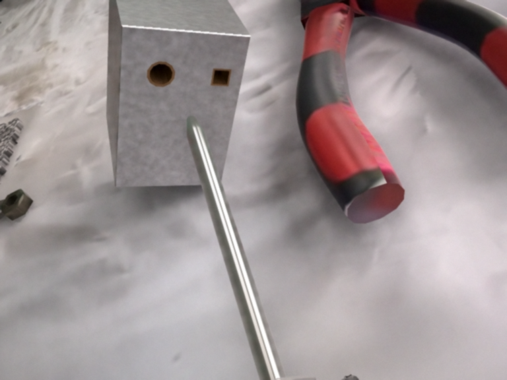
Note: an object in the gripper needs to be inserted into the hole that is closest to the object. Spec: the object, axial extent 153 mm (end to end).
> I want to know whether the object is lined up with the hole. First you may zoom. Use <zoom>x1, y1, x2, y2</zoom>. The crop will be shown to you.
<zoom>80, 10, 240, 170</zoom>
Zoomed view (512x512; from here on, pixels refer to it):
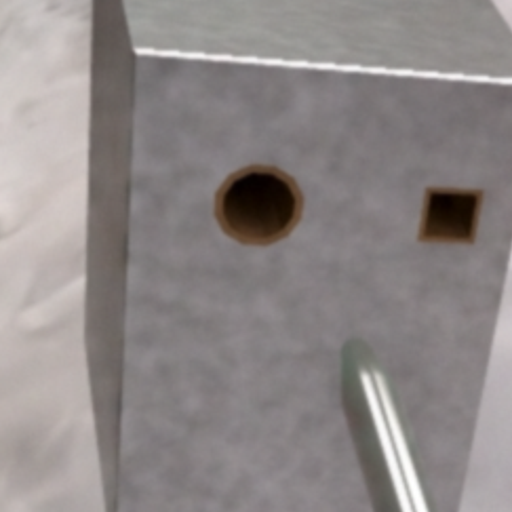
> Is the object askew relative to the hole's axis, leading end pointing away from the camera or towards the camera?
towards
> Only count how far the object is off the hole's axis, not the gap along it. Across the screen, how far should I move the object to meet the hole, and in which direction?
4.3 mm to the left
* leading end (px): x=354, y=348
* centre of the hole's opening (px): x=259, y=206
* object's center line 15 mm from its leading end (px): x=393, y=472
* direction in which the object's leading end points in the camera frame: [-0.28, -0.75, 0.59]
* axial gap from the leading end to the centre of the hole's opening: 28.5 mm
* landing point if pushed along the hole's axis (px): x=300, y=193
